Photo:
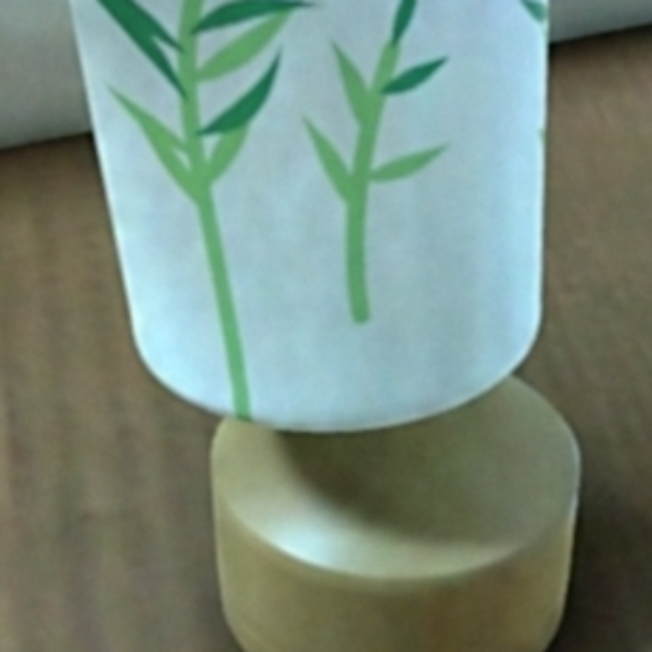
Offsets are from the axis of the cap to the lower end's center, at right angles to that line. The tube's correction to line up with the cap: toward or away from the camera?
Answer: Away
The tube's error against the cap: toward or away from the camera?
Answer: Toward
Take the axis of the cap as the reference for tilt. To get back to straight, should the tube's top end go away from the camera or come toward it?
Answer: Toward
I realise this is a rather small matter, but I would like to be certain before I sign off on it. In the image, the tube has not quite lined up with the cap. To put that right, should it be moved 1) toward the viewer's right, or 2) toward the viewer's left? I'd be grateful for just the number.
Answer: 1
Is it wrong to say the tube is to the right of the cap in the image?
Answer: Yes
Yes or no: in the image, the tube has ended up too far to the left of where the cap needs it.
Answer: Yes
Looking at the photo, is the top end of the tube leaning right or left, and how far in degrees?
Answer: Left, 3°
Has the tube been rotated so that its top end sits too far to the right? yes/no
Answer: no
